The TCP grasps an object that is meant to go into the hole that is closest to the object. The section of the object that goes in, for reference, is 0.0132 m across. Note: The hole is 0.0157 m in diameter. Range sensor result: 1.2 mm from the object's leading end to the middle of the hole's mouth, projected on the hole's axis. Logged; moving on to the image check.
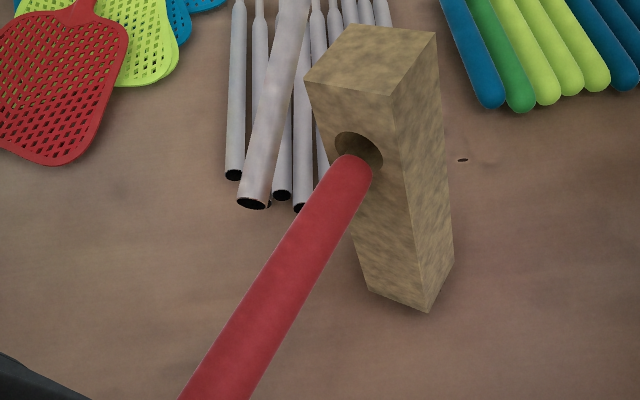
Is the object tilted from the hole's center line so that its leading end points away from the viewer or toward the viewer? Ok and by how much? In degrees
away, 2 deg
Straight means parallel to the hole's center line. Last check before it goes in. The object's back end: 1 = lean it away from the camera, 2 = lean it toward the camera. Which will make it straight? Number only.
1
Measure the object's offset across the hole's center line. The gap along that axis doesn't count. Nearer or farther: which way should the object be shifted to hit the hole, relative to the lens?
Nearer
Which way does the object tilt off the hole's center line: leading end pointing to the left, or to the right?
left
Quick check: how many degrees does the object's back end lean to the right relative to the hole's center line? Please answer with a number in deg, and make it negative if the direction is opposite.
3
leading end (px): (355, 167)
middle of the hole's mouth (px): (358, 152)
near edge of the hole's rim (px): (368, 138)
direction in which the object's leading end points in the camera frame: [0.46, -0.73, 0.50]
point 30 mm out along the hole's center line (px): (302, 230)
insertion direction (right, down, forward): [0.51, -0.71, 0.48]
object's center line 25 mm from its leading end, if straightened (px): (311, 231)
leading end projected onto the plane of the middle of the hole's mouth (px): (357, 164)
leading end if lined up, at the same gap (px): (356, 155)
